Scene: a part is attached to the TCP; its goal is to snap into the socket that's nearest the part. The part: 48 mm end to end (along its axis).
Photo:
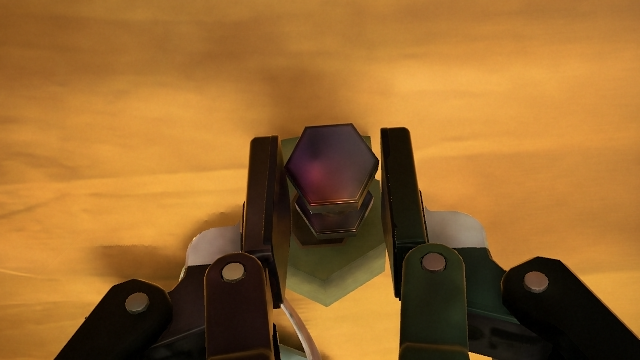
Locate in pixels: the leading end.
x=334, y=206

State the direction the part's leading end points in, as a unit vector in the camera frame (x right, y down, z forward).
[0.04, 0.25, 0.97]

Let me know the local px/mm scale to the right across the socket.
3.3

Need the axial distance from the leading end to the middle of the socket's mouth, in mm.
3.3 mm

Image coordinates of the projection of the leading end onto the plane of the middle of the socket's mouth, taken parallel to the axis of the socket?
x=335, y=212

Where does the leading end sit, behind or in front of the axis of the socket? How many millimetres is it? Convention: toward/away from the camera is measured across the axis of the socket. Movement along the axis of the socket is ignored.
behind, 0.4 mm

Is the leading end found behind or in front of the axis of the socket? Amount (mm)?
behind, 0.4 mm

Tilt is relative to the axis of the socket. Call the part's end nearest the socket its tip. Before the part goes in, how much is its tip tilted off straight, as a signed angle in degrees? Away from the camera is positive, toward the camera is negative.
+18°
